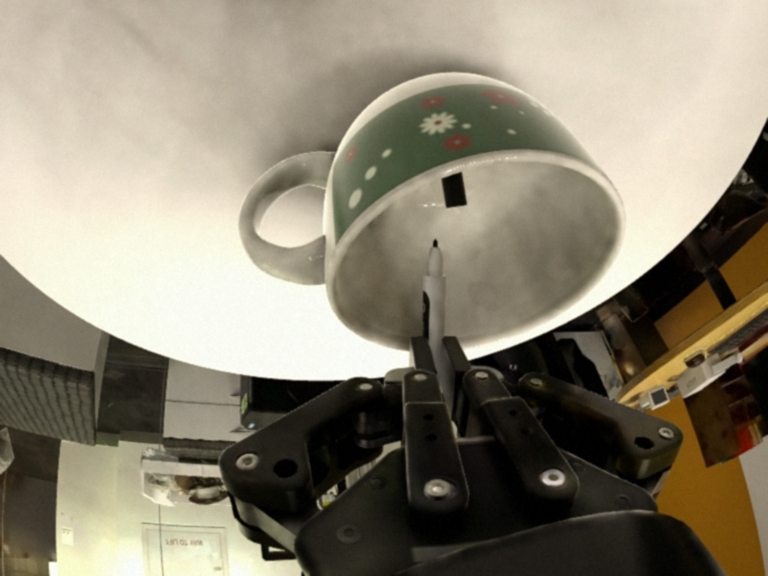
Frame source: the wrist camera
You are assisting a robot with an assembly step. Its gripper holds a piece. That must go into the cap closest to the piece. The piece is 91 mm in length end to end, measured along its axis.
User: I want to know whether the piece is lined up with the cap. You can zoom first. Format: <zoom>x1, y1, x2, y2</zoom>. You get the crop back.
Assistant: <zoom>340, 150, 490, 300</zoom>
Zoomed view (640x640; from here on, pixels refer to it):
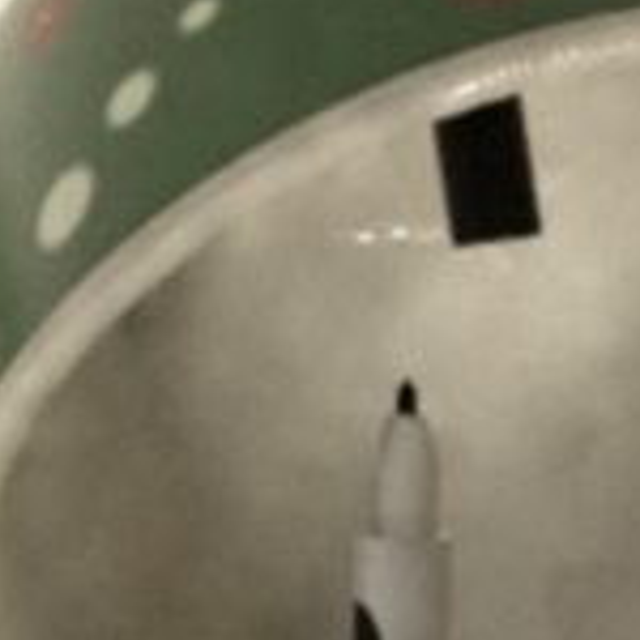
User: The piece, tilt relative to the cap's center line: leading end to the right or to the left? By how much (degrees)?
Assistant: right, 9°
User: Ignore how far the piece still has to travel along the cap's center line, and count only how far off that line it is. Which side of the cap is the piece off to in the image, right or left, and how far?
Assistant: Left, 11.4 mm
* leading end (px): (407, 375)
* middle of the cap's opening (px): (497, 242)
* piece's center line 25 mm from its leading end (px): (402, 623)
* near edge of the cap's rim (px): (498, 241)
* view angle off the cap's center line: 89°
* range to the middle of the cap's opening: 17.9 cm
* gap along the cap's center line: 12.1 mm
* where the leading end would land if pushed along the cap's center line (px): (388, 256)
